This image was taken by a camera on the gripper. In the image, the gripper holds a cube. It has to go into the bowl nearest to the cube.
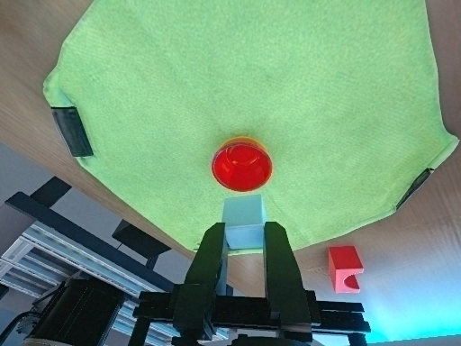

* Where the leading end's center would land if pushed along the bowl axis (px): (247, 178)
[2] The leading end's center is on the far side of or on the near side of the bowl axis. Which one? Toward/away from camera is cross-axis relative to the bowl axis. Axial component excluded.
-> Far side
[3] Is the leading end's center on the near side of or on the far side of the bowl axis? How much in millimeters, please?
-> Far side, 8 mm
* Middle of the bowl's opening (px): (241, 169)
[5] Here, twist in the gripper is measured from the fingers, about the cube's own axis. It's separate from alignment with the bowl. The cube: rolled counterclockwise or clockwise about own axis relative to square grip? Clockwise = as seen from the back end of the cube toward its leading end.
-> Counterclockwise
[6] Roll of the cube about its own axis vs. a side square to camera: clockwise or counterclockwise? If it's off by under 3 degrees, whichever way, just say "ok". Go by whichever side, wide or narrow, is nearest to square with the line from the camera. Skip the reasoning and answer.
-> Counterclockwise
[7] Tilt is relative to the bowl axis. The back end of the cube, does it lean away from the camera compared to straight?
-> Yes
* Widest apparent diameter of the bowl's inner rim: 55 px
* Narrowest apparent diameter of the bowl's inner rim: 44 px
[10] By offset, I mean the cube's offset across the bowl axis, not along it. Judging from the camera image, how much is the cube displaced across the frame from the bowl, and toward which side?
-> 5 mm toward the right
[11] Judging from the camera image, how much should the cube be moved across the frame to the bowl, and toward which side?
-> 5 mm toward the left
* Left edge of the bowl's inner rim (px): (214, 167)
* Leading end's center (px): (246, 207)
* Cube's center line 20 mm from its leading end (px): (245, 233)
